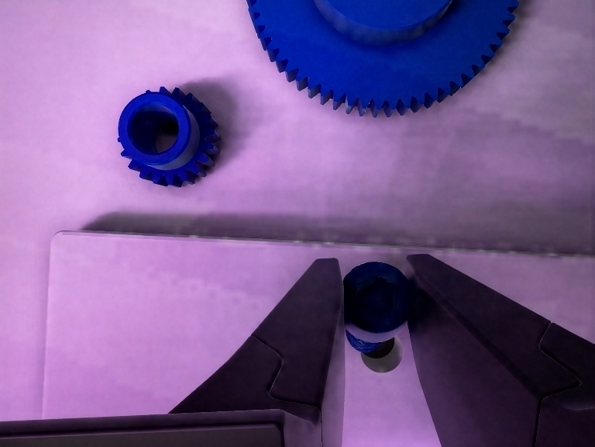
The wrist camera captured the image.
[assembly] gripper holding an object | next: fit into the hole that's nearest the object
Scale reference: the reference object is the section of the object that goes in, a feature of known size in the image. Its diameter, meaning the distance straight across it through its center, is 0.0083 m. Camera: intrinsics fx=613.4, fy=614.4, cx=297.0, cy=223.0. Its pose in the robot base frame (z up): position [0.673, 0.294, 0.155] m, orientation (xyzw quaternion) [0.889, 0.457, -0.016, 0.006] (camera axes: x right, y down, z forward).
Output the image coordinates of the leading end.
(364, 333)

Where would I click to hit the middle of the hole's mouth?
(381, 351)

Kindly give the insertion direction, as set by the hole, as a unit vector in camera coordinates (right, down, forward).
[0.03, 0.00, 1.00]

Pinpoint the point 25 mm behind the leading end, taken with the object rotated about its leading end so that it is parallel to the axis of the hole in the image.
(375, 358)

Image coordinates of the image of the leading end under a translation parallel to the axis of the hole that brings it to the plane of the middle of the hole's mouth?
(363, 330)

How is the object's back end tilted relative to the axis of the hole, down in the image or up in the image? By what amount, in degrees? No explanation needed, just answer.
up, 23°

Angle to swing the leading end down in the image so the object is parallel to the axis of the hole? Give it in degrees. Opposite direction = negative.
-23

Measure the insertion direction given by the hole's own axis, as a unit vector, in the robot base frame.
[0.00, 0.00, -1.00]

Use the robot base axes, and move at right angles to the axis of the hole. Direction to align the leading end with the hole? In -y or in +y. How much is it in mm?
+y, 0.5 mm

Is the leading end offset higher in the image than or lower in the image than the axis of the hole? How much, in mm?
higher, 4.6 mm

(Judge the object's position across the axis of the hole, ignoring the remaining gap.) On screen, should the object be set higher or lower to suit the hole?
lower

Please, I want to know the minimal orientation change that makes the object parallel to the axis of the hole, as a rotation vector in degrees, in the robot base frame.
[13, 19, 0]
